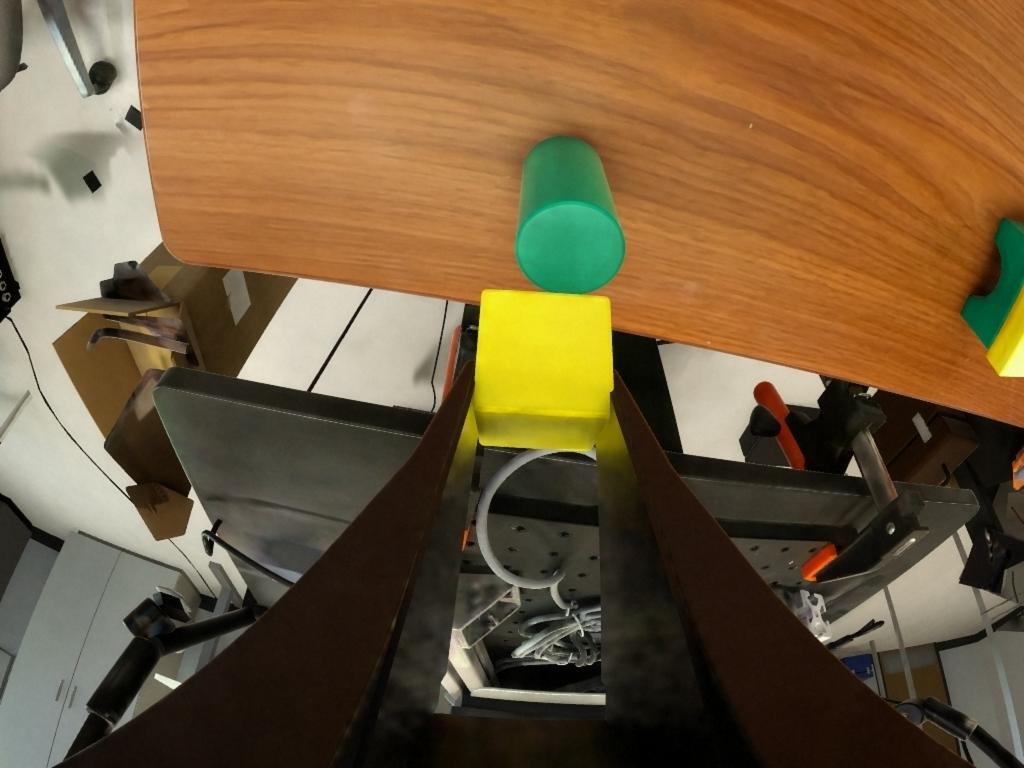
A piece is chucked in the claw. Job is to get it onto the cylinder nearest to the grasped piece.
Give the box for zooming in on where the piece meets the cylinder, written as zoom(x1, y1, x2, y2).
zoom(400, 30, 810, 440)
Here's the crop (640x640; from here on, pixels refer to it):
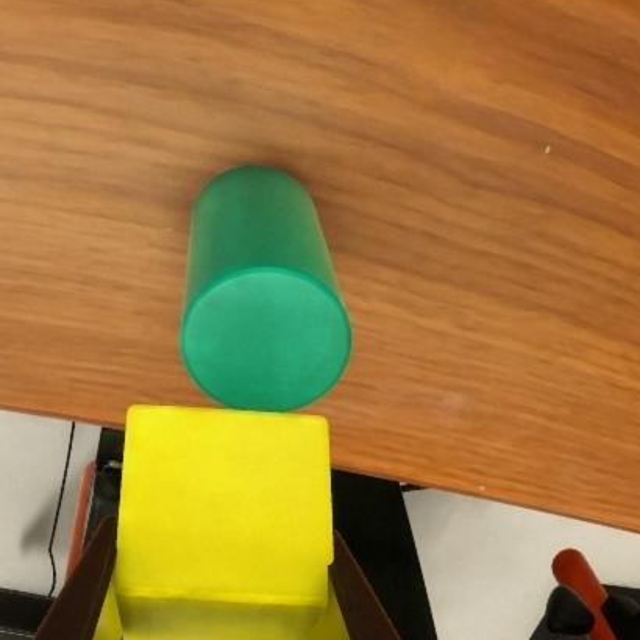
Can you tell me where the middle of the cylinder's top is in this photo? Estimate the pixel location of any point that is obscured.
(266, 346)
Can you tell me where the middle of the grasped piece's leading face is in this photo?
(221, 455)
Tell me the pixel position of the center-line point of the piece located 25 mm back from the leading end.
(215, 606)
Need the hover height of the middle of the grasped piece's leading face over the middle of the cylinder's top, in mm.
18.1 mm
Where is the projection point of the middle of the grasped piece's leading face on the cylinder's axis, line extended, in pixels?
(271, 404)
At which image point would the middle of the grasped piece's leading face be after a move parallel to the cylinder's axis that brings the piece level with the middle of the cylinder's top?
(222, 393)
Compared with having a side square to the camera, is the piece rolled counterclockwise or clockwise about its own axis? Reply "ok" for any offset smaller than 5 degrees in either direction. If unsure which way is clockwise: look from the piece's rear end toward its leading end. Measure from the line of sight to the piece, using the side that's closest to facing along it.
ok
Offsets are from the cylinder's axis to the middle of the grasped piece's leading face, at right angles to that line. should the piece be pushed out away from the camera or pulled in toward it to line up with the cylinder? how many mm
pulled in toward the camera, 9.4 mm
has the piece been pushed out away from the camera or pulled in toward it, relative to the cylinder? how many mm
pushed out away from the camera, 9.4 mm
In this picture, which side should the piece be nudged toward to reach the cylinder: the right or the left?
It should be nudged toward the right.
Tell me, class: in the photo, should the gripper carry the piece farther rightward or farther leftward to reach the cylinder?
It should carry it farther rightward.
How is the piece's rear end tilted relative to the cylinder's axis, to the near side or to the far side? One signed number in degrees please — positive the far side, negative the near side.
25
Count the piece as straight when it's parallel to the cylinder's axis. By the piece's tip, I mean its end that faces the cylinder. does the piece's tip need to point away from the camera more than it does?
yes
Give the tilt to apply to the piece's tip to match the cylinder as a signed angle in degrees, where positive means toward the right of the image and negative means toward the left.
-3°
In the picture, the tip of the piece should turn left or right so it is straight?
left
